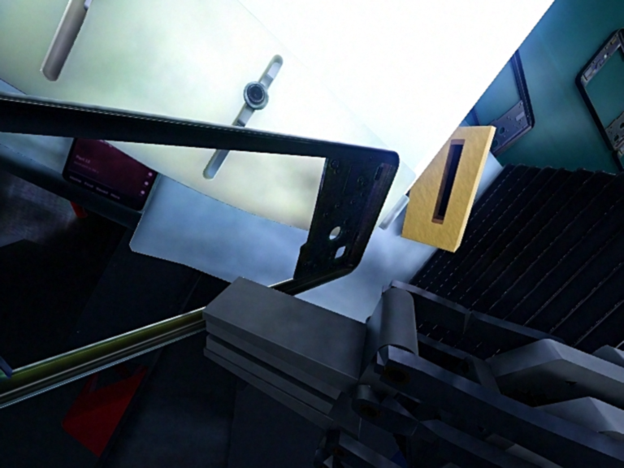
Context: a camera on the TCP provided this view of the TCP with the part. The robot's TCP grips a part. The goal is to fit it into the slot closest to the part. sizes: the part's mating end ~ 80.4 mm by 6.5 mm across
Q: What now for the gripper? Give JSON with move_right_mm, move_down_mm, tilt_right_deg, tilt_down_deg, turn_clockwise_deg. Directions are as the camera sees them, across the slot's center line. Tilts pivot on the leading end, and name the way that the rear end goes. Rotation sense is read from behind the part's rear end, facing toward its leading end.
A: {"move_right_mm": -4.0, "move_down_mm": -3.0, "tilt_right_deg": 8, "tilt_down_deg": 4, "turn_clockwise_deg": -13}
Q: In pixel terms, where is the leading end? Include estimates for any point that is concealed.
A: (373, 218)
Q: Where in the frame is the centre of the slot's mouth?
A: (446, 184)
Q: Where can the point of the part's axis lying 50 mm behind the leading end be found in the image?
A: (308, 229)
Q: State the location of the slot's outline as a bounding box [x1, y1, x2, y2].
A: [432, 144, 463, 220]
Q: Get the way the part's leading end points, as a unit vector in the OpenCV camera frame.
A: [0.78, -0.15, 0.60]
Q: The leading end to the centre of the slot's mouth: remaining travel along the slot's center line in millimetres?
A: Unclear from nearly end-on: about 158 to 189 mm. A look from the side would settle it.
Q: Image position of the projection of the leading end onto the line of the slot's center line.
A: (368, 212)
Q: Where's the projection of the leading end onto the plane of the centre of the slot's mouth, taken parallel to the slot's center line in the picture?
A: (450, 187)
